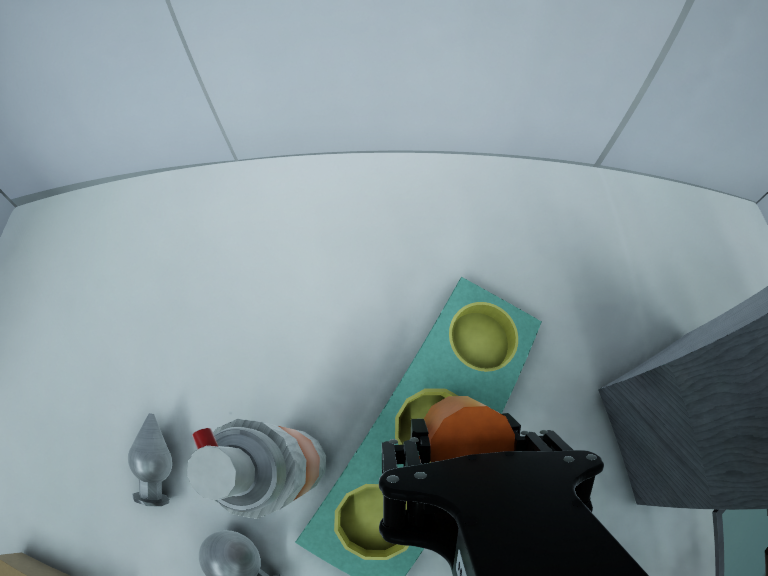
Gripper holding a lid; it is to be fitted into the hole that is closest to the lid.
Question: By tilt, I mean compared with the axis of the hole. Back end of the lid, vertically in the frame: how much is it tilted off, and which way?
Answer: 16°, down
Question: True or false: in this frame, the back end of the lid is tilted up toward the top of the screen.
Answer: False
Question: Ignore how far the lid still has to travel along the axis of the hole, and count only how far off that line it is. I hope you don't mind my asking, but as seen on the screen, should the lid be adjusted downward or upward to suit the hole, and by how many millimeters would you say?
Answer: Upward, 3 mm
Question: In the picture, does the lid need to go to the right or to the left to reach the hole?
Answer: It needs to go to the left.
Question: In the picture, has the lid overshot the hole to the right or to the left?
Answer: It has overshot to the right.
